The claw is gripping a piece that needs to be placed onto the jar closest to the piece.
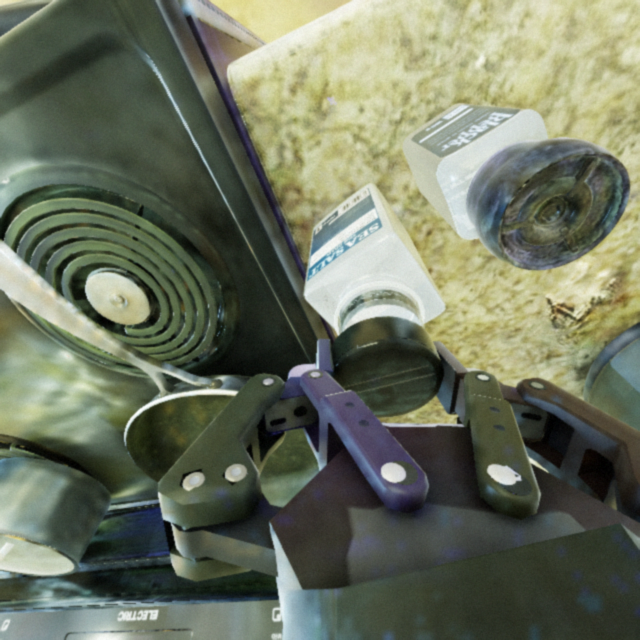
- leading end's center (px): [380, 356]
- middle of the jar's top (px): [382, 337]
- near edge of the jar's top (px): [375, 303]
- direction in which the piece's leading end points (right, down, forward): [0.02, -0.61, 0.80]
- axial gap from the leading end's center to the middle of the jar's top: 17.8 mm
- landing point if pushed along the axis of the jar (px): [376, 335]
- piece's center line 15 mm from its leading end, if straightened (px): [384, 377]
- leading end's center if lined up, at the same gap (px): [386, 358]

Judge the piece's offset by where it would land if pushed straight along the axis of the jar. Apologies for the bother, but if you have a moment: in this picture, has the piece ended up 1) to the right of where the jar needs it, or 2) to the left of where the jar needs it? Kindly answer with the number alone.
2

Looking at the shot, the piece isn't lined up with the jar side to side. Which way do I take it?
Right
